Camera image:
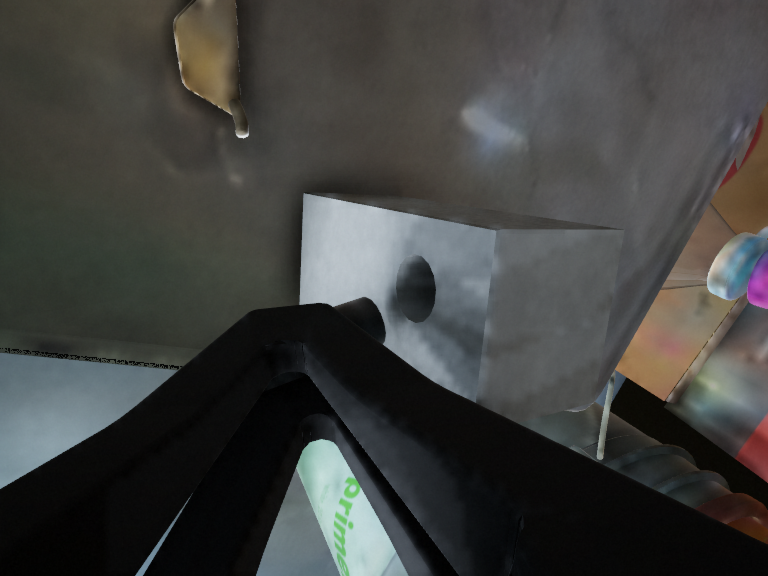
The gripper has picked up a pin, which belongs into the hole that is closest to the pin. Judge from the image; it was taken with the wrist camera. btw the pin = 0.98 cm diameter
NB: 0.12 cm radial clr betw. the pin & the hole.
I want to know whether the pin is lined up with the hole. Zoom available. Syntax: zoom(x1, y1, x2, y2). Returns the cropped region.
zoom(330, 220, 540, 430)
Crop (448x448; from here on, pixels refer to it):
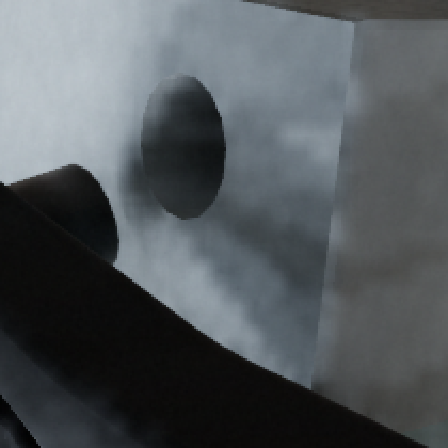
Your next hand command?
Tilt the pin's tail end 13° up in the image and 6° closer to the camera, pivoting on its leading end. Move the pin 5.3 mm up in the image and 7.2 mm closer to the camera. Then guide it straight in.
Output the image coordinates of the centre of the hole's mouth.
(180, 146)
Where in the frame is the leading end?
(93, 215)
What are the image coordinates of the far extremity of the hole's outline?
(141, 151)
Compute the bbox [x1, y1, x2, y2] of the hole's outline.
[141, 73, 225, 218]
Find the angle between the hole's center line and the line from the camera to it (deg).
55
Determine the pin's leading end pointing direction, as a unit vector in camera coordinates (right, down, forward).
[0.86, -0.28, 0.43]
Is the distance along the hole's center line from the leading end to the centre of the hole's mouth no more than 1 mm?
No
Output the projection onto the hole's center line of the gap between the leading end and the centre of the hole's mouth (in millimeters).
4.9
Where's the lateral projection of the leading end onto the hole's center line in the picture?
(131, 149)
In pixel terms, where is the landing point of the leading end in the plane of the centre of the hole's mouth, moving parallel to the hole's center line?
(140, 210)
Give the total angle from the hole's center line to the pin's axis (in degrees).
14
